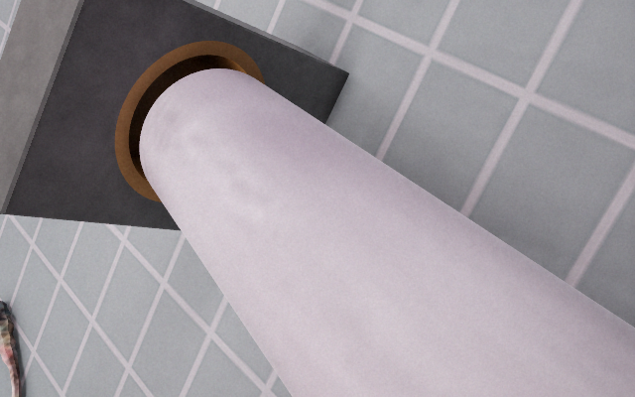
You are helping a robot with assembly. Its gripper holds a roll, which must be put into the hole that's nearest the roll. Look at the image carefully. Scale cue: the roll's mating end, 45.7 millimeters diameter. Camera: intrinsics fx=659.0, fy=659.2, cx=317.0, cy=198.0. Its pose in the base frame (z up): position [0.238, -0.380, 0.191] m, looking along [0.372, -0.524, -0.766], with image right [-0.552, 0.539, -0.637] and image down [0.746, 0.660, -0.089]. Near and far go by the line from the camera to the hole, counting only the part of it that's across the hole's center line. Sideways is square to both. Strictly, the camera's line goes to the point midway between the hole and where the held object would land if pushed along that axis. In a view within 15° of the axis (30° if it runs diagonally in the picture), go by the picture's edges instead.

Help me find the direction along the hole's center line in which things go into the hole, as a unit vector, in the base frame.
[0.23, -0.97, 0.00]
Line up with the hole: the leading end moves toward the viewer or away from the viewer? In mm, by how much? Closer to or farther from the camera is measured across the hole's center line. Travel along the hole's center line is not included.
0.2 mm away
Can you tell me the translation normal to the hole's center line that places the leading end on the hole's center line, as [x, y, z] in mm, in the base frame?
[-0.5, -0.1, -0.5]
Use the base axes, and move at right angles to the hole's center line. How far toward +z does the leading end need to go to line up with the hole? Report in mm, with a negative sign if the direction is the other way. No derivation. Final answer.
-0.5
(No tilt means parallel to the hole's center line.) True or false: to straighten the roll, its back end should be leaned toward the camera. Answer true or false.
false
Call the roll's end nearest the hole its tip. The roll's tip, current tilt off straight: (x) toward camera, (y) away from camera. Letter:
y
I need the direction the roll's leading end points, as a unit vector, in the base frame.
[0.25, -0.92, -0.29]
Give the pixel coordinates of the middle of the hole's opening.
(196, 126)
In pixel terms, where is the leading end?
(213, 141)
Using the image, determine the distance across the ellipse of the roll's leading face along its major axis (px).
149
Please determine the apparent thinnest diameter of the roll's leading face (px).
134
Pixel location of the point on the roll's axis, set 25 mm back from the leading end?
(243, 171)
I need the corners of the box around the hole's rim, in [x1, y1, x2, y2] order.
[129, 54, 256, 191]
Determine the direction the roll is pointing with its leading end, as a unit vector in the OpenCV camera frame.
[-0.45, -0.39, 0.80]
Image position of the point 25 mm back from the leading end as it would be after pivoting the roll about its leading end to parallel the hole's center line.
(262, 178)
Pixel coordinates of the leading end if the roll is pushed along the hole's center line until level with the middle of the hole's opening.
(195, 127)
